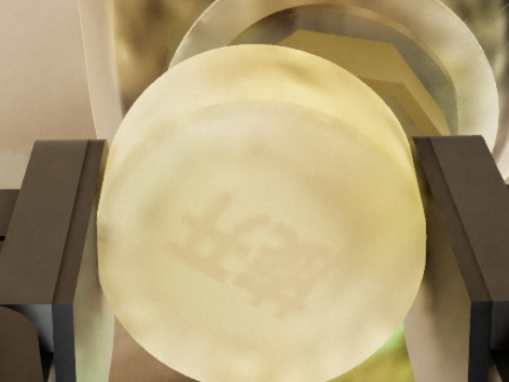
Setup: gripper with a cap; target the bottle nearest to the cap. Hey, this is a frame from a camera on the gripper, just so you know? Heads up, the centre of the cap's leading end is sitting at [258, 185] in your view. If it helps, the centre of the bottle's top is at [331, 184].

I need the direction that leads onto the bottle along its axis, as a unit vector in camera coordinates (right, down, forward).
[0.01, -0.37, 0.93]
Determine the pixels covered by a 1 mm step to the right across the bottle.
10.3
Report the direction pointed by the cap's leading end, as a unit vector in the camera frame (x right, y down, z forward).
[-0.01, -0.31, 0.95]
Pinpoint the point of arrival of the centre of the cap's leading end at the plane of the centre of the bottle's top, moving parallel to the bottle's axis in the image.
[258, 176]
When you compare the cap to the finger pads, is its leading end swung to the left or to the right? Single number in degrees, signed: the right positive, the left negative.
-1
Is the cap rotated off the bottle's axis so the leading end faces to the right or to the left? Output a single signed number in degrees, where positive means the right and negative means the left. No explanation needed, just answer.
-2
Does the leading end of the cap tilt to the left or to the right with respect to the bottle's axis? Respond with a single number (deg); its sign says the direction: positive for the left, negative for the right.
2
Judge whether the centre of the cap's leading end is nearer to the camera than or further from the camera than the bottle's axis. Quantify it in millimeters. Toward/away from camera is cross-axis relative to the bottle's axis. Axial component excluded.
1.6 mm nearer
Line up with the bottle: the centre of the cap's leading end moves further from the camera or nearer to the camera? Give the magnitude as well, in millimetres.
1.6 mm further
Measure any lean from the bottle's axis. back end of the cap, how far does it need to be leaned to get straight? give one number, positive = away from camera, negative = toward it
+4°
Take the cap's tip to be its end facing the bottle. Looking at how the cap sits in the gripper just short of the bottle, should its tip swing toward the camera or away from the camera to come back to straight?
Its tip should swing 4° toward the camera.
